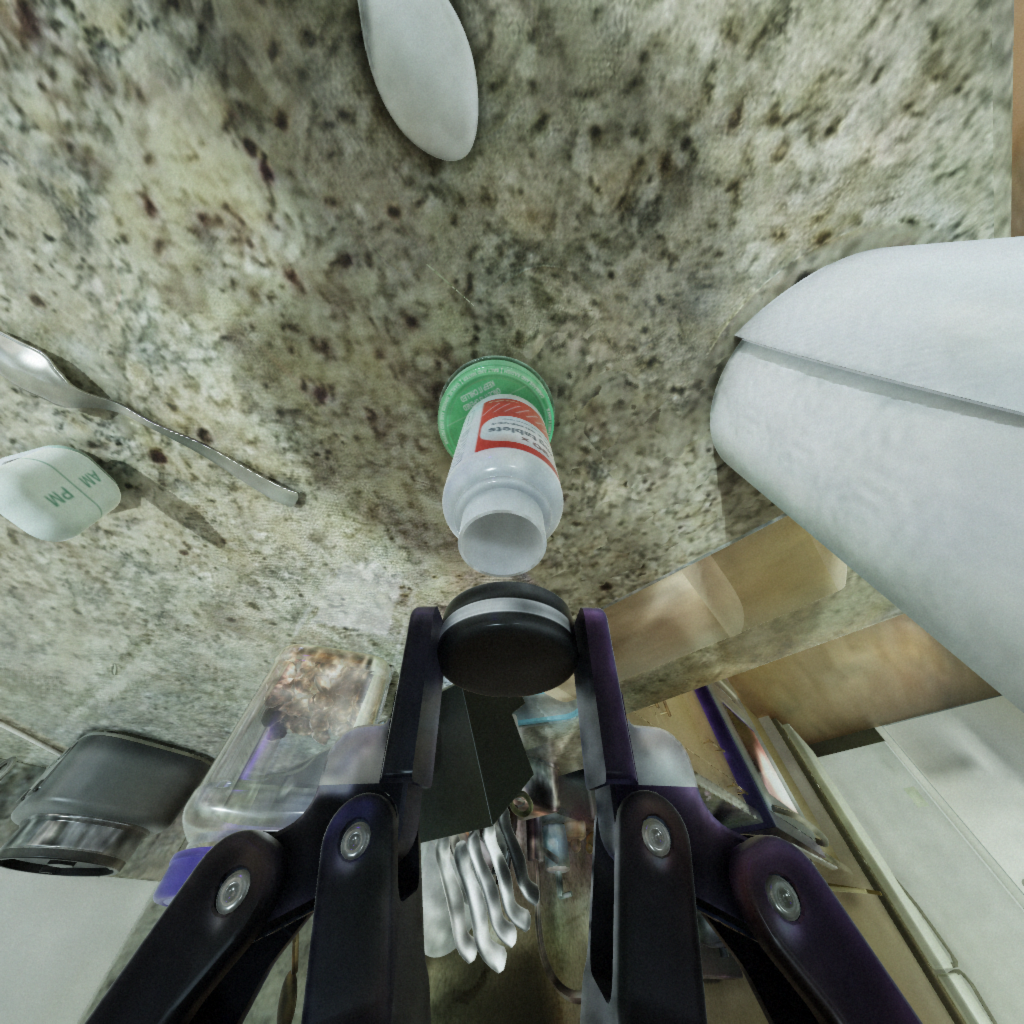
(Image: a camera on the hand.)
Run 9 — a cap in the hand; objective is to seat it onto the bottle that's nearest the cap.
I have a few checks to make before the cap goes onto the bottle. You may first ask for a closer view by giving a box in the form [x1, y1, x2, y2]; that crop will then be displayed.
[350, 500, 580, 730]
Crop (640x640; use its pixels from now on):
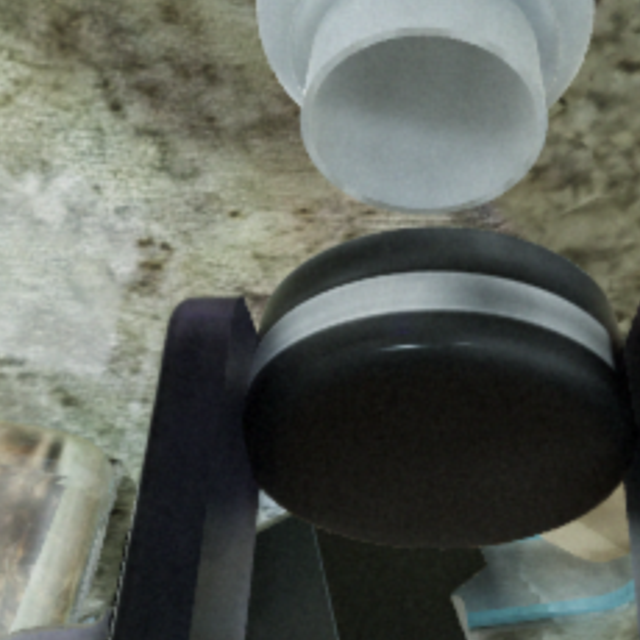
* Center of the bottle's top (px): [424, 128]
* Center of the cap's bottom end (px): [439, 340]
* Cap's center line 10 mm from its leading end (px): [438, 425]
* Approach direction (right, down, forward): [-0.02, -0.58, 0.82]
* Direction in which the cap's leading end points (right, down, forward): [0.00, -0.61, 0.79]
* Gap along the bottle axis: 25 mm
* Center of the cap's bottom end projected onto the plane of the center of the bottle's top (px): [438, 184]

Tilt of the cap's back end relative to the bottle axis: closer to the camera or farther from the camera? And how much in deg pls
Farther, 2°

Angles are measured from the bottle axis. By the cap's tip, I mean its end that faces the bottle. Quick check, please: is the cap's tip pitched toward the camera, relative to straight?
Yes

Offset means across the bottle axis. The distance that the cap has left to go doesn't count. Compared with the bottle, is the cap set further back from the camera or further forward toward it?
Further back
